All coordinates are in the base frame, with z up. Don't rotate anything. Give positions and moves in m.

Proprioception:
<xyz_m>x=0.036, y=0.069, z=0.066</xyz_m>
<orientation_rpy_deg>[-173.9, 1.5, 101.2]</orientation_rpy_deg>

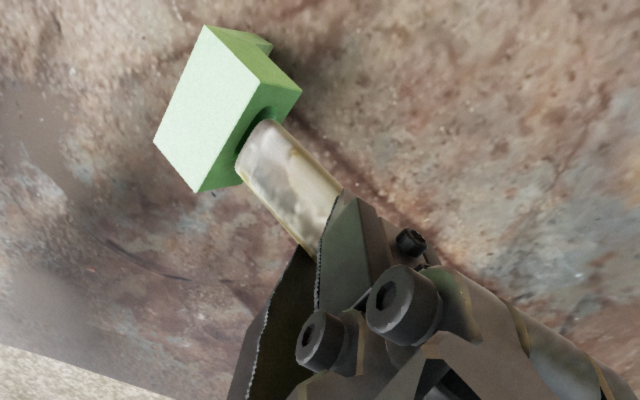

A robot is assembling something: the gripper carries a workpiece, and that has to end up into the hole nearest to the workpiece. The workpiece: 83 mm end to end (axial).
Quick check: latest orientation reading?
[-173.9, 1.5, 101.2]
